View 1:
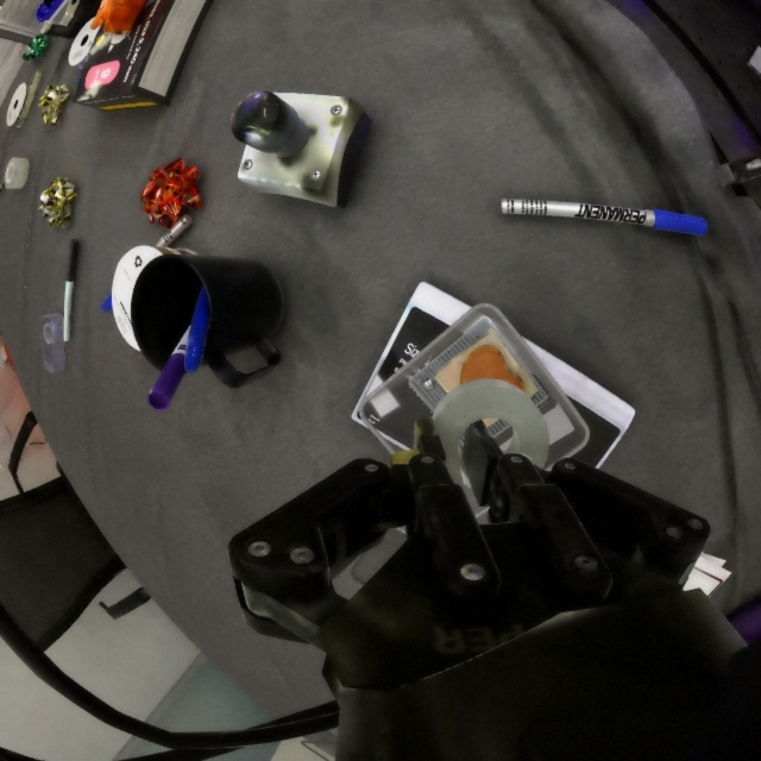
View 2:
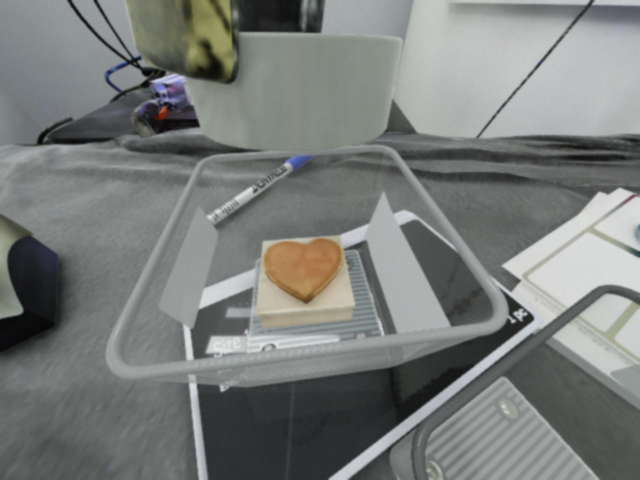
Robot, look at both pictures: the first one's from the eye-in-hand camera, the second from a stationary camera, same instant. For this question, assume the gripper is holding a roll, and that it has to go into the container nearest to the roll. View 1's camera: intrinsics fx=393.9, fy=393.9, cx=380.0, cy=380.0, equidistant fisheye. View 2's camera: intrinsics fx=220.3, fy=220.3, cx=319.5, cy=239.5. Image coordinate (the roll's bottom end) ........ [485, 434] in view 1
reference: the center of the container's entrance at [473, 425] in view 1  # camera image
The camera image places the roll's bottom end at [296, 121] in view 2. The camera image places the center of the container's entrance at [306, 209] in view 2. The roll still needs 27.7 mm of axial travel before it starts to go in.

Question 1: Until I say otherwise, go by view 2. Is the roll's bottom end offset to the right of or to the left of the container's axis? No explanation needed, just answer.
left

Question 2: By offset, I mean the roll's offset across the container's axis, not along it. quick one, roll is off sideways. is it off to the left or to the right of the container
to the left

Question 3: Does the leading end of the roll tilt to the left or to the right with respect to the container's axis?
left

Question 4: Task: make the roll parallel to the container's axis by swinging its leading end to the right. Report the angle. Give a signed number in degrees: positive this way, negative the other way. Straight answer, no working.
1.5

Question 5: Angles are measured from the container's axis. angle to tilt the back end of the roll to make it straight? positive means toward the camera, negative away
+6.7°

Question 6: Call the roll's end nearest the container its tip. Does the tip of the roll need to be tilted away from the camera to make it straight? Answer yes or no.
yes

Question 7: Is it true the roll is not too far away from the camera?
No

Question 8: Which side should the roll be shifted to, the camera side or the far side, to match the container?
The camera side, 9 mm.
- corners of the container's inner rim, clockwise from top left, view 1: [356, 410], [486, 300], [591, 438], [458, 525]
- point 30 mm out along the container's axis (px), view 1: [471, 447]
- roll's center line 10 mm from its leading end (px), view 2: [294, 81]
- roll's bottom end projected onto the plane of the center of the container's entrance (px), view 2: [302, 195]
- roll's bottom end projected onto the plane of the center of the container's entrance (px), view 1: [486, 414]

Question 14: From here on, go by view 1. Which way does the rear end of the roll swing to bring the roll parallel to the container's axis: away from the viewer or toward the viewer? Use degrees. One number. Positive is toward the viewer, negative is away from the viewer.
-3.2

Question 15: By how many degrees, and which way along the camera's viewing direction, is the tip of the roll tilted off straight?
3.2° away from the camera

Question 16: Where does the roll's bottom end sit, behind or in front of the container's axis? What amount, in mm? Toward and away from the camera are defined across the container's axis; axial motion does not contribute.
in front, 7 mm

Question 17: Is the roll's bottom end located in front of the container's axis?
yes
